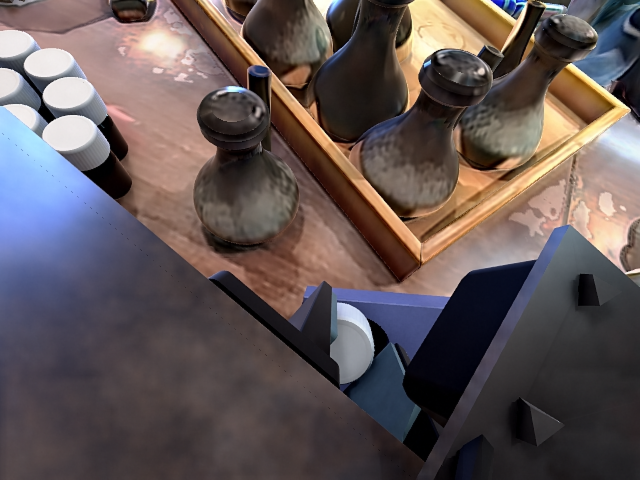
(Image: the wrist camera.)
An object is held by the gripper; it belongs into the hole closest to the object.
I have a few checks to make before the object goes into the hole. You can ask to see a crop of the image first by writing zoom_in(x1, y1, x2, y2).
zoom_in(230, 240, 420, 430)
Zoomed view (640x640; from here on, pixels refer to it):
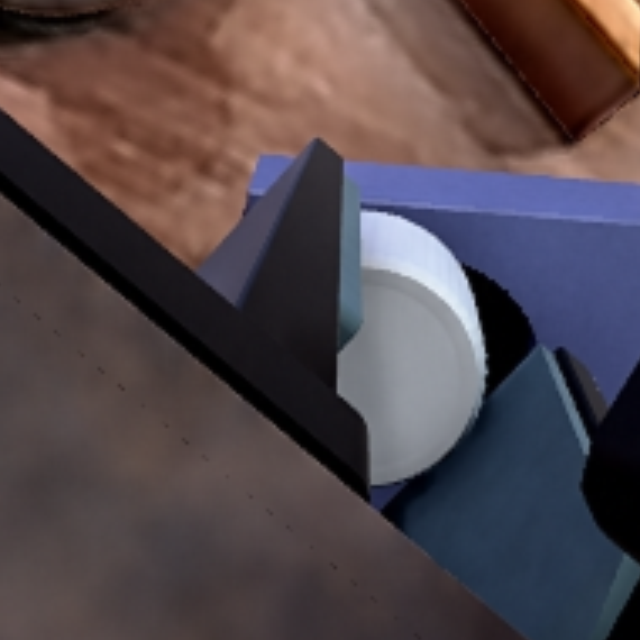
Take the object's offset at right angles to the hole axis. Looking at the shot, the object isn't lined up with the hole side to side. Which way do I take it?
Right
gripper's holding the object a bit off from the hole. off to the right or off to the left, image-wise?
to the left
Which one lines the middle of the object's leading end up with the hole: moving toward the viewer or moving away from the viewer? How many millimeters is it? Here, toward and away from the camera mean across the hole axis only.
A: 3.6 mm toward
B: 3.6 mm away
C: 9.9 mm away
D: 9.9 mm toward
C
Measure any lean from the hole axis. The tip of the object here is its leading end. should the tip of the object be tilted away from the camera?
no
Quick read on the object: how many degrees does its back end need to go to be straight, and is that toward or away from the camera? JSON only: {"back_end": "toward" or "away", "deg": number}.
{"back_end": "away", "deg": 5}
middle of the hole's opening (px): (419, 367)
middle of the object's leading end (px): (363, 318)
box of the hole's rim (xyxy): [300, 255, 540, 474]
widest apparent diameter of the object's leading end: 225 px
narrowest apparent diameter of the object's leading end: 214 px
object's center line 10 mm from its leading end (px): (363, 353)
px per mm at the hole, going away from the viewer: 7.1
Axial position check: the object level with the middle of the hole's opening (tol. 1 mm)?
no
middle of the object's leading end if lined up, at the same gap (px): (420, 394)
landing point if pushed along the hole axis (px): (364, 295)
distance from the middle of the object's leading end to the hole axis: 12.1 mm
